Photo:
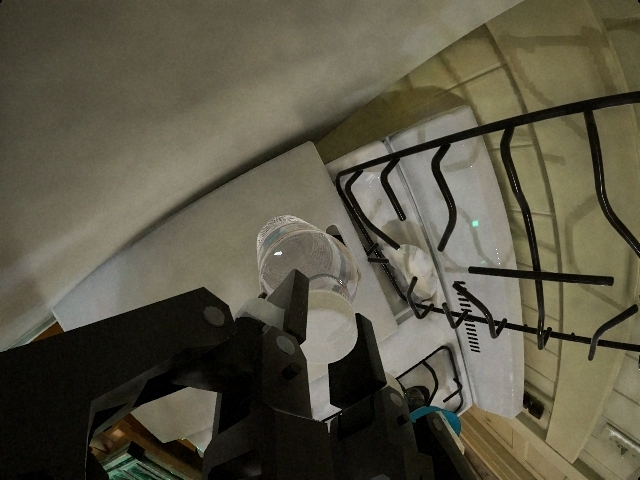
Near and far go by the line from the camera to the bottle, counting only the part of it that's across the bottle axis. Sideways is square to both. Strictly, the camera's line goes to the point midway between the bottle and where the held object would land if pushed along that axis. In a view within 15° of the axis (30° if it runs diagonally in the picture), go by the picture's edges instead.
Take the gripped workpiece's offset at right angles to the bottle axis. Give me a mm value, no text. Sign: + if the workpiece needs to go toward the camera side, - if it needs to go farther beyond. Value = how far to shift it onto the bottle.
-8
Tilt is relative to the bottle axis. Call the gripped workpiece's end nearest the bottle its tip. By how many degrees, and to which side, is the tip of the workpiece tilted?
15° to the right
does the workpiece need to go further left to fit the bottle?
no
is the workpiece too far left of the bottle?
yes
